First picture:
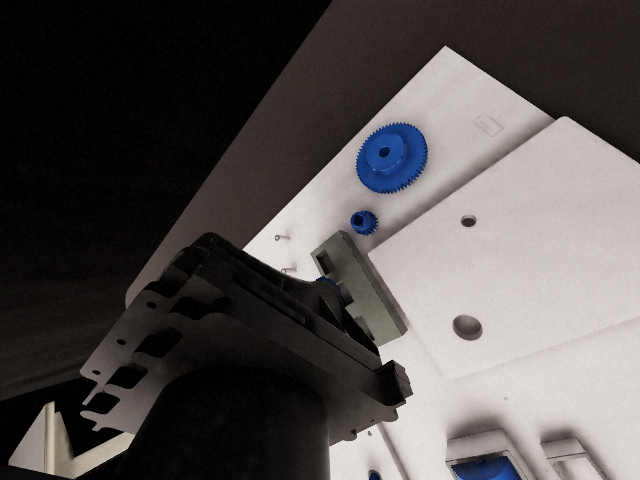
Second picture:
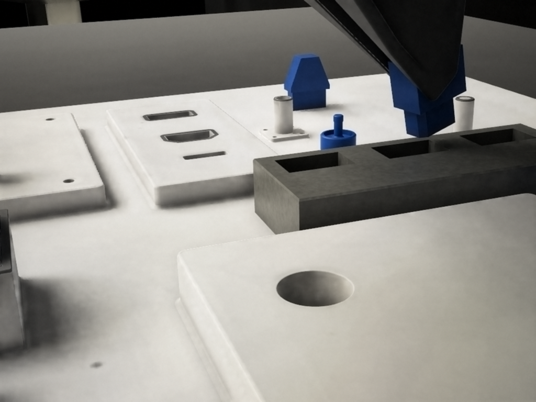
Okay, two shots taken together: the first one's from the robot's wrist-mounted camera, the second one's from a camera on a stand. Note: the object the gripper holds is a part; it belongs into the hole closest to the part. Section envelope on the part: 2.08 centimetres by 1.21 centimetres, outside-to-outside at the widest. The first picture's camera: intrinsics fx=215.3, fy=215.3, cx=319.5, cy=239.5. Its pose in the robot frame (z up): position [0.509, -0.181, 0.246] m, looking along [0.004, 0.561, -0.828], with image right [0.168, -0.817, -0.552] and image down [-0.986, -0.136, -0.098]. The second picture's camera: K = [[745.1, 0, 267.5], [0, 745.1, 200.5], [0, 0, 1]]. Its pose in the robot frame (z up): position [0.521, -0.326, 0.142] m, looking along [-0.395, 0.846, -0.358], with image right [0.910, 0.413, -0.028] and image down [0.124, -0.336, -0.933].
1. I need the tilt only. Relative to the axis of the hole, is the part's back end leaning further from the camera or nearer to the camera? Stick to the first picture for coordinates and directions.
nearer
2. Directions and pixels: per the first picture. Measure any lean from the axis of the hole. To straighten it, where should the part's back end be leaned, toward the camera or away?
It should be leaned away from the camera.
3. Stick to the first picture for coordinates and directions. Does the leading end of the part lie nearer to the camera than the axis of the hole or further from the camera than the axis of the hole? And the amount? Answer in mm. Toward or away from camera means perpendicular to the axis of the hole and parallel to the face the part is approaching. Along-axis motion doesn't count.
further, 5 mm
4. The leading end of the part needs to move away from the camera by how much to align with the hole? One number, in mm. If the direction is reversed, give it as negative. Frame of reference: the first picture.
-5
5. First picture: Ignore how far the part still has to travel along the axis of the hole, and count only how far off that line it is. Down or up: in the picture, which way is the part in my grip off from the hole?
up
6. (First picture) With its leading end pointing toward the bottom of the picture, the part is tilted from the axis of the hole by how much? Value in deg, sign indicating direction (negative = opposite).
-10
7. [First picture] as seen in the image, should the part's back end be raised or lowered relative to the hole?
it should be raised.
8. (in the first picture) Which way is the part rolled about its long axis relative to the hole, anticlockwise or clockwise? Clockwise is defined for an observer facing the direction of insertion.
anticlockwise
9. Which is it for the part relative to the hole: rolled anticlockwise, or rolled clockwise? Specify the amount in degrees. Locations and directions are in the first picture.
anticlockwise, 14°
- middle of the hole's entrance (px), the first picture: [342, 293]
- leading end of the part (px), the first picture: [332, 286]
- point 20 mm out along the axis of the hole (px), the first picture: [330, 296]
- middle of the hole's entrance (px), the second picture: [410, 148]
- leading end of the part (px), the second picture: [433, 126]
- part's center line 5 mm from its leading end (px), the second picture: [431, 113]
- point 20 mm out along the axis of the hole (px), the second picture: [412, 88]
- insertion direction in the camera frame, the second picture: [0.03, 0.93, 0.36]
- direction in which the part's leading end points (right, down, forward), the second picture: [0.20, 0.85, 0.48]
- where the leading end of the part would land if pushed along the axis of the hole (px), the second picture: [432, 143]
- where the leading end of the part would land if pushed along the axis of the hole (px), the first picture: [335, 285]
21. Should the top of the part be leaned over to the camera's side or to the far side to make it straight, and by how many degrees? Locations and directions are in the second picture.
To the far side, 10 degrees.
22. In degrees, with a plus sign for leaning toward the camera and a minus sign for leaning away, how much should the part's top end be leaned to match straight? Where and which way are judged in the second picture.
-10°
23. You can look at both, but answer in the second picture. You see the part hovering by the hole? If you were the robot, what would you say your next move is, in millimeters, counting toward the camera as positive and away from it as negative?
+7 mm
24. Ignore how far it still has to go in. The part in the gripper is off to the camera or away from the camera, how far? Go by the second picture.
Away from the camera, 7 mm.
